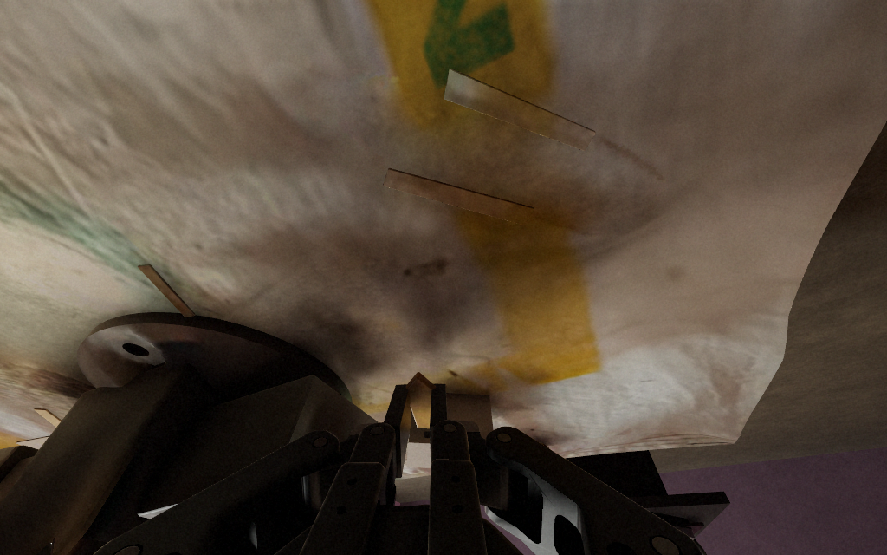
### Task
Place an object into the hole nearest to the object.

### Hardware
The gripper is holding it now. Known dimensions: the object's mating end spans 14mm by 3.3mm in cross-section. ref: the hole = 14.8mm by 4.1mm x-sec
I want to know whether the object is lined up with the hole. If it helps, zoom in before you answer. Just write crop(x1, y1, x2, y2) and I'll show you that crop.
crop(380, 370, 480, 470)
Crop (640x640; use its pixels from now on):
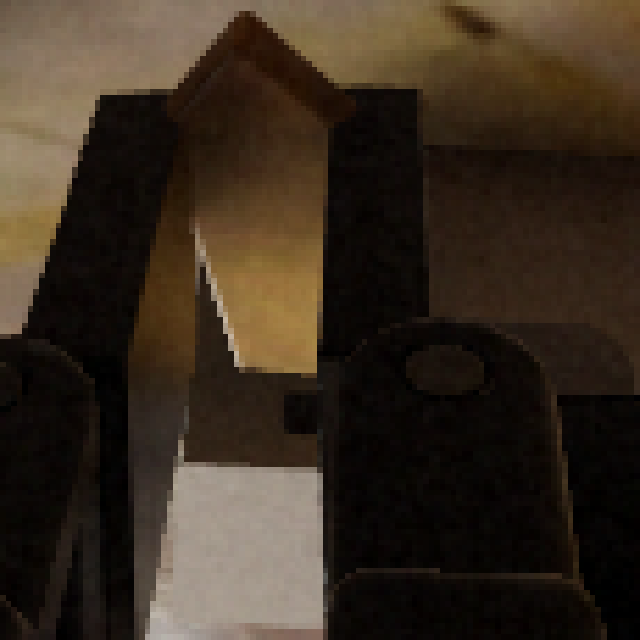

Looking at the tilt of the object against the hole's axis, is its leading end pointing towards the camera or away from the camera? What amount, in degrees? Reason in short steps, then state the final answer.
If it were straight, the object would be seen about 23° from end-on
It's seen about 16° from end-on
Its tail end leans 23 - 16 = 7° towards the camera, so its leading end points away from the camera
So: 7° away

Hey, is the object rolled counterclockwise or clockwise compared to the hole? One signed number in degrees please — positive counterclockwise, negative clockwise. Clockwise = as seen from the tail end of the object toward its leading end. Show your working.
Across its leading end, its midline runs from (237, 352) to (375, 365)
Matched to the hole, that would run from (236, 358) to (376, 359)
So it's rolled about 5° clockwise
So: -5

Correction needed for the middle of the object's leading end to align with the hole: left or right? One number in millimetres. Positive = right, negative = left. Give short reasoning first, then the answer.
Leading end at (306, 358), hole at (355, 415)
Gap along the axis ≈ 13.4 mm
Pushed straight in, it lands at (297, 415)
Its miss has a component of 57.3 px left
Scale that way ≈ 9.95 px/mm
Offset = 57.3 / 9.95 = 5.8 mm
So: 5.8

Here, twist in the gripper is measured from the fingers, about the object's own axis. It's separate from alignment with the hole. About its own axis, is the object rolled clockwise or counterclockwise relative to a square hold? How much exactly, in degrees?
6° clockwise

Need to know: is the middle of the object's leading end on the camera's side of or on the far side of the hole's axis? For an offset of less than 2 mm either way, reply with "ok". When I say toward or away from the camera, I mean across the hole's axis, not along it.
ok

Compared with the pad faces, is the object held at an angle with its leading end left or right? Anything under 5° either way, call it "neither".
neither
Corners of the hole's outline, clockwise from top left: (282, 391), (428, 397), (428, 440), (280, 433)
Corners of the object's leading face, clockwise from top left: (239, 334), (377, 347), (374, 383), (234, 370)
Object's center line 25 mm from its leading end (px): (288, 271)
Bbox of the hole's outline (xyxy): [280, 391, 428, 440]
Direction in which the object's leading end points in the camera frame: [0.02, 0.65, 0.76]
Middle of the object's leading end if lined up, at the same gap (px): (367, 358)
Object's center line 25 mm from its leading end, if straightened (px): (326, 237)
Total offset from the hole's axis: 5.9 mm
